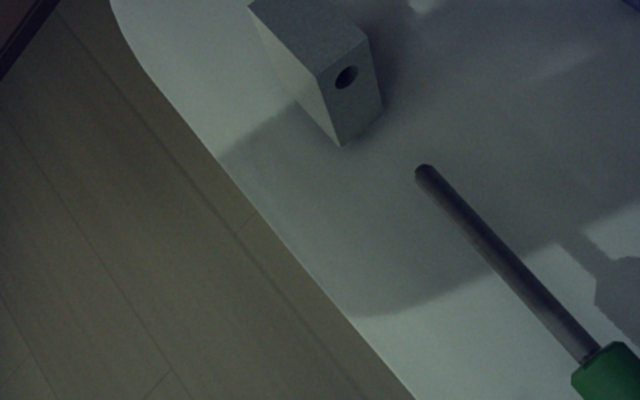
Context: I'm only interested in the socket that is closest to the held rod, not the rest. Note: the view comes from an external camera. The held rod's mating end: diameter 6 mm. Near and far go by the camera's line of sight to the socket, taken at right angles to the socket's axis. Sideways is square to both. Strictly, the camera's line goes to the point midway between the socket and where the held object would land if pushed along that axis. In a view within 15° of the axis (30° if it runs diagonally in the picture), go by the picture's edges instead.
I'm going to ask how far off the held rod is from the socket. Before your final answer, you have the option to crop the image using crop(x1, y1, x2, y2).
crop(300, 30, 550, 280)
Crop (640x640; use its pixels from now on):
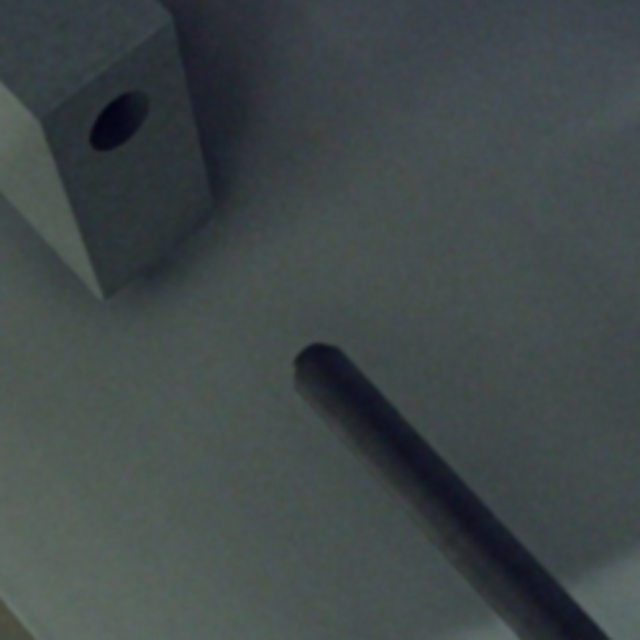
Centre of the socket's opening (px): (119, 121)
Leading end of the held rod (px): (305, 355)
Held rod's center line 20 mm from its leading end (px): (436, 498)
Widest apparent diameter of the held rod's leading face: 55 px
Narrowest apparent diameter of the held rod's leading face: 22 px
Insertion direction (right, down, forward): [-0.59, -0.69, 0.42]
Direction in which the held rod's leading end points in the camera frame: [-0.55, -0.70, 0.47]
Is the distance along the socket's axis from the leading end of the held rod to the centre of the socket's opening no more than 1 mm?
No
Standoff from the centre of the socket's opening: 34.3 mm
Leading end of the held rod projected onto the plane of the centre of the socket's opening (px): (99, 143)
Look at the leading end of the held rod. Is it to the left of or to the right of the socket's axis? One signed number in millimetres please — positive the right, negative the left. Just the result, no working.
-3.2
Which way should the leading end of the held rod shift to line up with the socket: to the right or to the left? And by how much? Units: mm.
Right, 3.2 mm
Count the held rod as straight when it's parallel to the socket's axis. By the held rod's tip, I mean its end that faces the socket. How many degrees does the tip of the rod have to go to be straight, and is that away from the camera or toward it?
3°, toward the camera
